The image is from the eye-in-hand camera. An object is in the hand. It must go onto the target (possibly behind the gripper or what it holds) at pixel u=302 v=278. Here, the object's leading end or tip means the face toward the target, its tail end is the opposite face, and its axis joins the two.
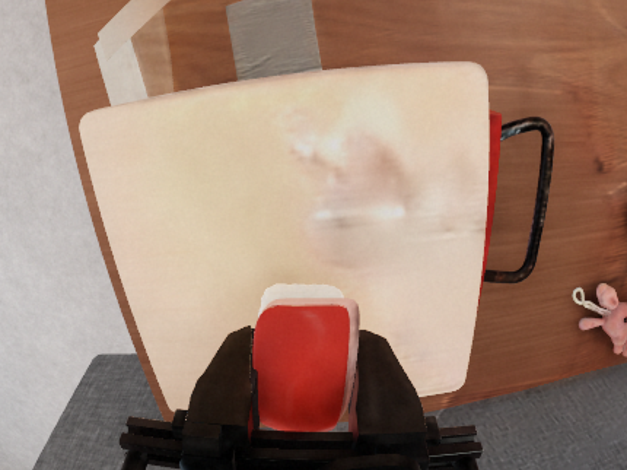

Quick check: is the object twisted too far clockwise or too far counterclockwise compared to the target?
clockwise
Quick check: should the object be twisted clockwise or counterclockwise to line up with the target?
counterclockwise
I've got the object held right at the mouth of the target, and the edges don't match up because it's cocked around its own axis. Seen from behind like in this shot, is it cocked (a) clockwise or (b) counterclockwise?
a
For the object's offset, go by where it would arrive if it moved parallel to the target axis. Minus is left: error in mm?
-1.0 mm
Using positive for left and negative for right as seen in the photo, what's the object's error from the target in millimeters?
+1.0 mm
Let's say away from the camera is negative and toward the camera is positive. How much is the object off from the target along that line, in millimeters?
-9.0 mm
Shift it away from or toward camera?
Toward
